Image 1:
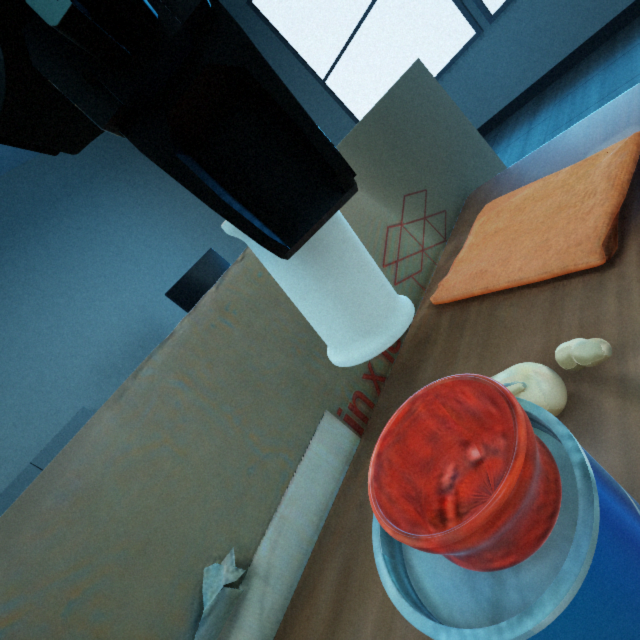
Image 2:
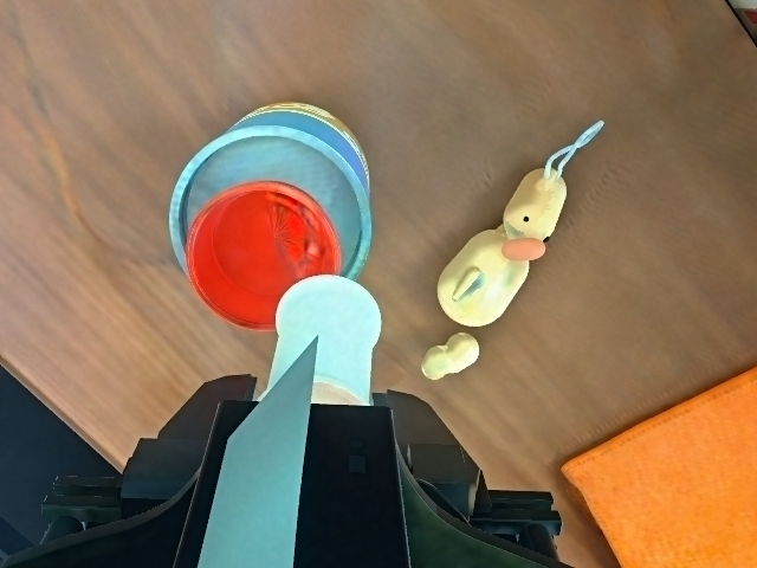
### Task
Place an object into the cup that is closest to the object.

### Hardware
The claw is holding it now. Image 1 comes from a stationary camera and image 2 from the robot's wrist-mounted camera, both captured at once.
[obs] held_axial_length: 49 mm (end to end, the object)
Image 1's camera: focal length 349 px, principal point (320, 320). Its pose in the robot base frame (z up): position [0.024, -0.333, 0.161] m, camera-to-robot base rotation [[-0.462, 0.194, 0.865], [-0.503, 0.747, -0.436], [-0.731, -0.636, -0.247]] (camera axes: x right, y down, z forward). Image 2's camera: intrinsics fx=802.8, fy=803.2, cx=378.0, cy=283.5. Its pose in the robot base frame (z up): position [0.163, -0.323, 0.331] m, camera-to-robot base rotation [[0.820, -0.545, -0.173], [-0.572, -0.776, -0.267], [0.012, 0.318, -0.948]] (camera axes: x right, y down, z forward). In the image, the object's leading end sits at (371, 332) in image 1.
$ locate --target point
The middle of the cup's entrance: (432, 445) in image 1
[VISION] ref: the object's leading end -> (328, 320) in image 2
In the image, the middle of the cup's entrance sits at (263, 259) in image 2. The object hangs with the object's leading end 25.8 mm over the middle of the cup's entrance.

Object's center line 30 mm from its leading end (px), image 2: (319, 383)
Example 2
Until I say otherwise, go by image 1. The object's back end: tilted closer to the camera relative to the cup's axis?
Yes
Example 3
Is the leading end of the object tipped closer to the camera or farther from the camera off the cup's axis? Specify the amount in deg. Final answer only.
Farther, 3.2°
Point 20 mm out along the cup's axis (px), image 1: (379, 401)
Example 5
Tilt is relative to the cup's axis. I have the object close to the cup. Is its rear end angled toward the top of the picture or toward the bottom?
Top
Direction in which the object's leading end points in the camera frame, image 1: [0.59, 0.75, 0.30]
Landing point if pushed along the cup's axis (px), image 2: (332, 289)
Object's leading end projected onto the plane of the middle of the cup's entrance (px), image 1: (428, 384)
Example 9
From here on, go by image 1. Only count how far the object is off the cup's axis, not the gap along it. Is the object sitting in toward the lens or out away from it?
out
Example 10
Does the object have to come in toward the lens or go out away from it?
in
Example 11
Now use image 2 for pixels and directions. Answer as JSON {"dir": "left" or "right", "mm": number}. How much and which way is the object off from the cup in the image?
{"dir": "right", "mm": 22.9}
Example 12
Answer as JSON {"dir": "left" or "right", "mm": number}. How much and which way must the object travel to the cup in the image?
{"dir": "left", "mm": 22.9}
